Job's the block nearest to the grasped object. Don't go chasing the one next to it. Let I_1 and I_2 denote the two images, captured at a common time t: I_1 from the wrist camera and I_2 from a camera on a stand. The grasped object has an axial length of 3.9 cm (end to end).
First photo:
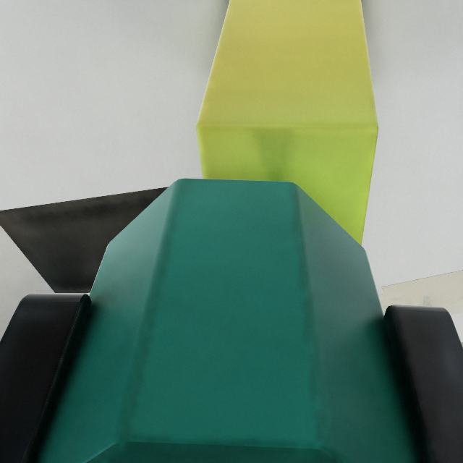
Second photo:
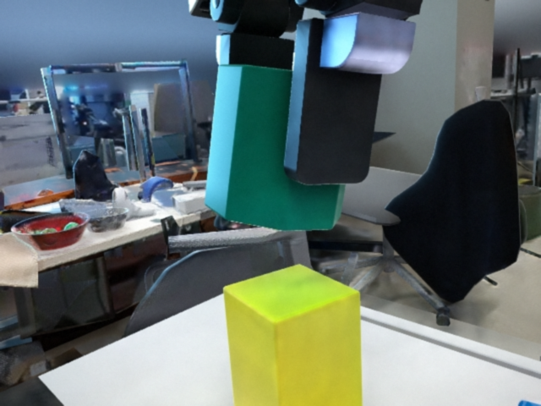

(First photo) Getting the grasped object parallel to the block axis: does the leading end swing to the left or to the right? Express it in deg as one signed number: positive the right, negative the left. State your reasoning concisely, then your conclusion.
Leading end at (237, 286)
20 mm back along its center line: (233, 394)
If it were straight, that would be at (221, 410)
The difference has a component of 11.1 px to the right
At about 8.07 px/mm, that's 11.1 / 8.07 = 1.4 mm
Its back end leans asin(1.4 / 20) = 4° that way, so its leading end points to the left
=> +4

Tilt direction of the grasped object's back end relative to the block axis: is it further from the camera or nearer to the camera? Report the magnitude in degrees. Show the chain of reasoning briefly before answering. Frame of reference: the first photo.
Leading end at (237, 286)
20 mm back along its center line: (233, 394)
If it were straight, that would be at (221, 410)
The difference has a component of 13.9 px nearer to the camera
At about 3.82 px/mm, that's 13.9 / 3.82 = 3.6 mm
Its back end leans asin(3.6 / 20) = 10° that way, so its leading end points further from the camera
=> 10 degrees nearer
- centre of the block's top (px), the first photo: (284, 195)
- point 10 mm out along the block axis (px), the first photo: (282, 235)
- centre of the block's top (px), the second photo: (289, 288)
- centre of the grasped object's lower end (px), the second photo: (274, 212)
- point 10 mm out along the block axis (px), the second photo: (287, 256)
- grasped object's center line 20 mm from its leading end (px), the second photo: (283, 144)
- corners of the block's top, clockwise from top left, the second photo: (221, 286), (300, 262), (362, 290), (274, 322)
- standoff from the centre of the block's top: 21.7 mm
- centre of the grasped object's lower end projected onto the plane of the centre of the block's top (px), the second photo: (278, 281)
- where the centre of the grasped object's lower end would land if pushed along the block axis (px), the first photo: (249, 192)
